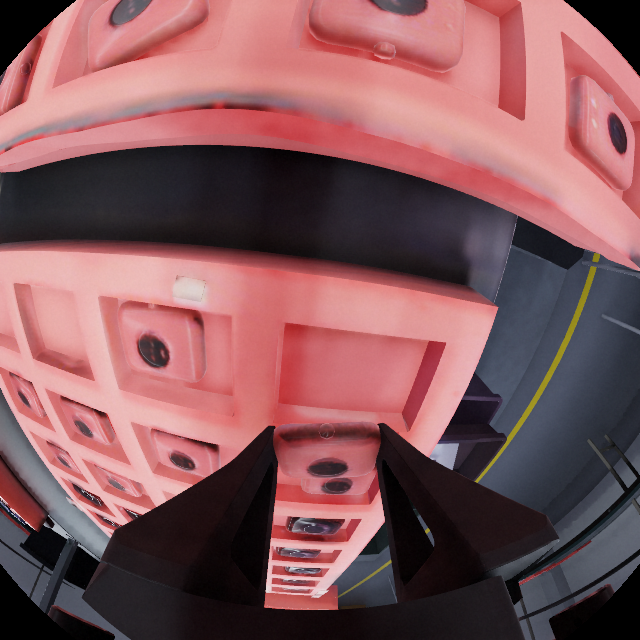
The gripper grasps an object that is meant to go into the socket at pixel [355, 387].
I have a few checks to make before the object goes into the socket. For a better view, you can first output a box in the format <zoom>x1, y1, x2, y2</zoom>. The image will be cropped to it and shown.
<zoom>190, 220, 540, 570</zoom>
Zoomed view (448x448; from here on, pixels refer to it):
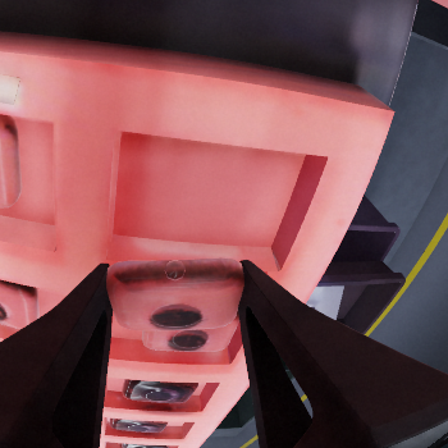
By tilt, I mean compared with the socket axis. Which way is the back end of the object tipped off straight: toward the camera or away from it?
The back end is tipped away from the camera.
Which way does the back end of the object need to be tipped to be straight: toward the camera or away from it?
The back end needs to be tipped toward the camera.
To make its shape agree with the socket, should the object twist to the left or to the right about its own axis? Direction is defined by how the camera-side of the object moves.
Right
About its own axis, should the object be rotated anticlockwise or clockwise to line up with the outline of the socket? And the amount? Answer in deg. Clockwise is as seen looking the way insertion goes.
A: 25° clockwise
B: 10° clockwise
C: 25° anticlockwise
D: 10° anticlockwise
B
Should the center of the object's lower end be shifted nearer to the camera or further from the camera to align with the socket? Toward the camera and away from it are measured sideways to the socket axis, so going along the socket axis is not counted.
Nearer
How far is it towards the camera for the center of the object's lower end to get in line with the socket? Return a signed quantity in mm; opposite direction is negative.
23.4
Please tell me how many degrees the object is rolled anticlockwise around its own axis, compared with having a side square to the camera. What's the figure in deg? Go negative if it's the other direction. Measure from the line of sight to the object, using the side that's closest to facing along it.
0
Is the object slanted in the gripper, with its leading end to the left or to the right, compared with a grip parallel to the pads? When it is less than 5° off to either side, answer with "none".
none
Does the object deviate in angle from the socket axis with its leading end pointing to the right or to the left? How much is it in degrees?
1° right
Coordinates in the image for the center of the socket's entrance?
(211, 214)
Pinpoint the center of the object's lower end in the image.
(175, 288)
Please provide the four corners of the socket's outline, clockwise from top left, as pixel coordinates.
(114, 129), (329, 155), (280, 272), (105, 260)
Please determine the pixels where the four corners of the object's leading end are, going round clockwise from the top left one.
(103, 258), (245, 253), (232, 308), (118, 312)
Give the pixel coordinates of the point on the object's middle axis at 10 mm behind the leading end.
(175, 314)
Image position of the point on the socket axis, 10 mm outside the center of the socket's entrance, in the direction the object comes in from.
(215, 236)
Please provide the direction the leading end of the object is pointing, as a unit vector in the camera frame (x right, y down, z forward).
[-0.01, -0.54, 0.84]
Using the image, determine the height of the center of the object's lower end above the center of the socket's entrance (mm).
7.5
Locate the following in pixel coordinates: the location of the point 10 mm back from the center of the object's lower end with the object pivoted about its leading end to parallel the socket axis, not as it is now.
(176, 312)
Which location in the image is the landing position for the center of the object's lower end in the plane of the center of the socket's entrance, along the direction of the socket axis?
(174, 271)
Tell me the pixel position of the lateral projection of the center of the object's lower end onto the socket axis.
(214, 230)
